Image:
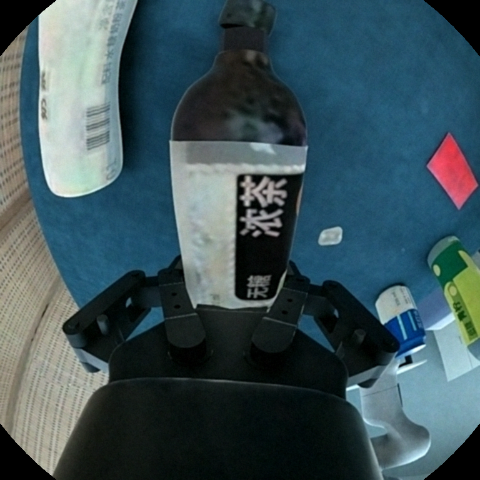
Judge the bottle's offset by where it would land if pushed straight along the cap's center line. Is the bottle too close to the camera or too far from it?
Too close
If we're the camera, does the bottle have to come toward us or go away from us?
away from us
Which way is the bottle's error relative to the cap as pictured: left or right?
Right
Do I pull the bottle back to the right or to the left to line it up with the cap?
left
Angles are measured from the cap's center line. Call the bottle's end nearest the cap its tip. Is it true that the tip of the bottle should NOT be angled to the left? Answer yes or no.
yes
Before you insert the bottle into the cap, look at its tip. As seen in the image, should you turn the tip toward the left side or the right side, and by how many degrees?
The right side, 13 degrees
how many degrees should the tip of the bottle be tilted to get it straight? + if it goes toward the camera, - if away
+13°
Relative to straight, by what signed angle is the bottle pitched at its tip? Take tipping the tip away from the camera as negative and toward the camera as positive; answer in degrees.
-13°
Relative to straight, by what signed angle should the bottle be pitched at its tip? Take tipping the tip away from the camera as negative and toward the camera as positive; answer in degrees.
+13°
